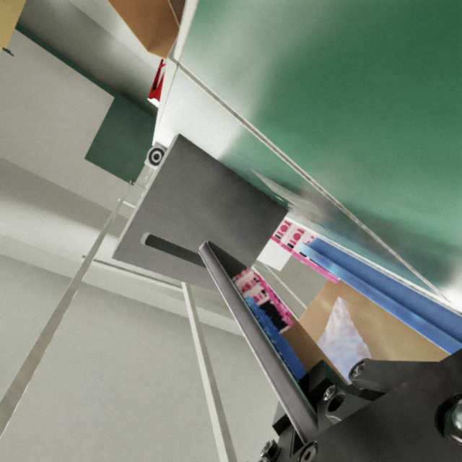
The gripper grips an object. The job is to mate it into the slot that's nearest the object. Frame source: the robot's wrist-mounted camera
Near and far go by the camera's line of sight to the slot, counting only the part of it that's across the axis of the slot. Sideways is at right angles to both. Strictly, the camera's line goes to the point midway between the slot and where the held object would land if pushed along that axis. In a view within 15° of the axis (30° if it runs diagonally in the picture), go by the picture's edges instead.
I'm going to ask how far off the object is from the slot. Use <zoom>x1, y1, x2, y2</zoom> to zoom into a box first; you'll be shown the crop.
<zoom>90, 160, 350, 420</zoom>
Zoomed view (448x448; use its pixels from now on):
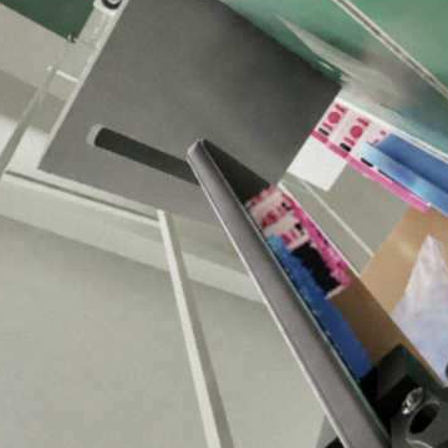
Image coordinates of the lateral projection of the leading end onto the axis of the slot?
[185, 200]
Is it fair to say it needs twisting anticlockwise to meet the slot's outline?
Yes
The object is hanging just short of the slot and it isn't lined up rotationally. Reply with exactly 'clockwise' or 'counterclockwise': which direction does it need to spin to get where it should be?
counterclockwise
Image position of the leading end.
[246, 177]
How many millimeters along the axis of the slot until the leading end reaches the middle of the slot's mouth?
30.8 mm
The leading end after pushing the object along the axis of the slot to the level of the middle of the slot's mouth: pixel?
[225, 147]
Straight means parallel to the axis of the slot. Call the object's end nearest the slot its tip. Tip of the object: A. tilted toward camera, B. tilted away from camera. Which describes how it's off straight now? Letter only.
A
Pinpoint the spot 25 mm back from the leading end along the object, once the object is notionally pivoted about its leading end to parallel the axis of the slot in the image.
[269, 210]
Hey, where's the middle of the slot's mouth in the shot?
[173, 166]
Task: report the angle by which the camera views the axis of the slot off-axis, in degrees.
30
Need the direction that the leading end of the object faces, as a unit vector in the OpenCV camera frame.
[-0.43, -0.50, 0.75]
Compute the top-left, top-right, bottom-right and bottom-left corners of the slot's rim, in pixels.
[102, 126], [240, 184], [230, 198], [91, 144]
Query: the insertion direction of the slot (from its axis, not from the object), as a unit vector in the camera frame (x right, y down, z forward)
[-0.34, -0.36, 0.87]
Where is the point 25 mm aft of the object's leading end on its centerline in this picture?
[274, 217]
